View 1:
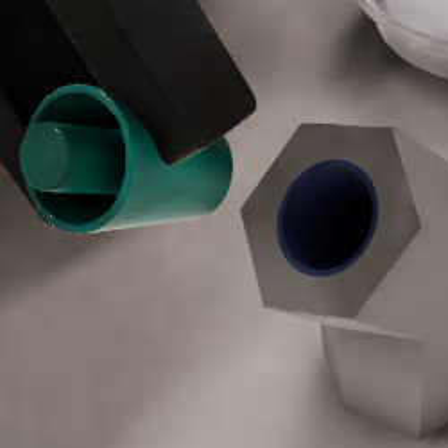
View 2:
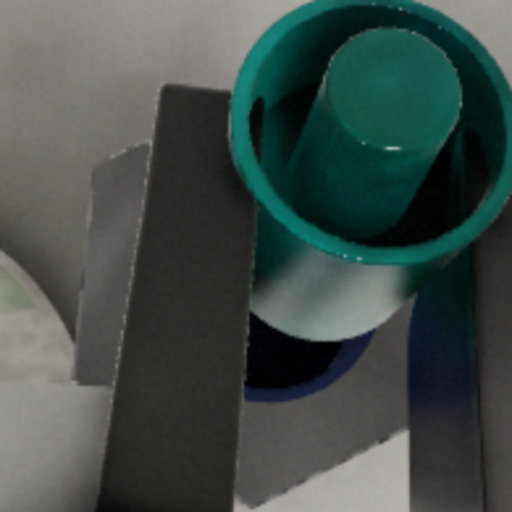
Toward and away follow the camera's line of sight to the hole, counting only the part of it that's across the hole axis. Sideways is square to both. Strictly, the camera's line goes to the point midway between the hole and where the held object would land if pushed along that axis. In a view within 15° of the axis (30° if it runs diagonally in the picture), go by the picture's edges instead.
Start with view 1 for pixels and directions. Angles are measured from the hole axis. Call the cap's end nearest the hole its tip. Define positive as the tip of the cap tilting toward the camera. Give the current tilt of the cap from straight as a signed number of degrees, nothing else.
-6
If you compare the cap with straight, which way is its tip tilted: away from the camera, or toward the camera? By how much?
Away from the camera, 6 degrees
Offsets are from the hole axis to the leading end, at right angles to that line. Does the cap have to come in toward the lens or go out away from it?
in
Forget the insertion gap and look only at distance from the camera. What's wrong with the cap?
Too far from the camera.
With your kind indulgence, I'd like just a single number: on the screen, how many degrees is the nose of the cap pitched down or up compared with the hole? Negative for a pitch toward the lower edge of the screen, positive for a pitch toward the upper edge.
+12°
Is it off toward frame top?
No
